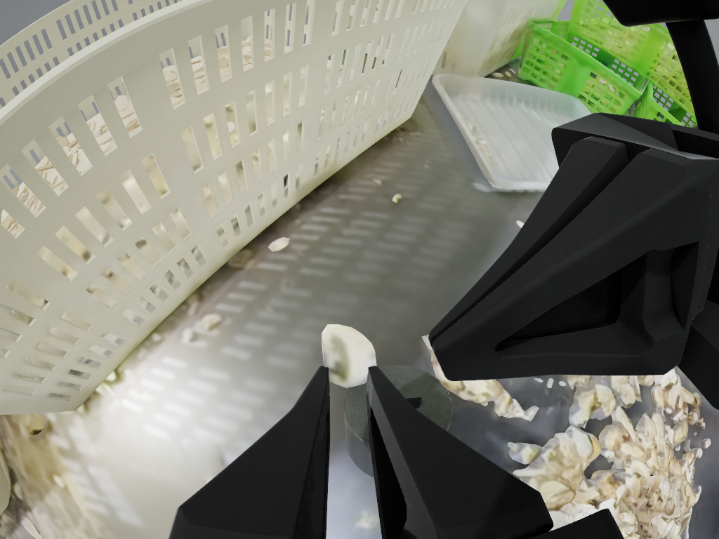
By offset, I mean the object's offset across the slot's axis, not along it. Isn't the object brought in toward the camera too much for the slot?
Yes

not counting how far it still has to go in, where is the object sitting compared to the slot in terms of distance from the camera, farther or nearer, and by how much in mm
nearer, 12.4 mm

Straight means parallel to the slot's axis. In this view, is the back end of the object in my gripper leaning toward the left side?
Yes

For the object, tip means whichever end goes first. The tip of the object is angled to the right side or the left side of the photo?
It is angled to the right side.

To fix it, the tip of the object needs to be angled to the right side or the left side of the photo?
It needs to be angled to the left side.

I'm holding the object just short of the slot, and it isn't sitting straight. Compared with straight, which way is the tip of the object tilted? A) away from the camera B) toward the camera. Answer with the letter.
A

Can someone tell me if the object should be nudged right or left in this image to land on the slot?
It should be nudged right.

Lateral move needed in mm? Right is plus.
18.2 mm
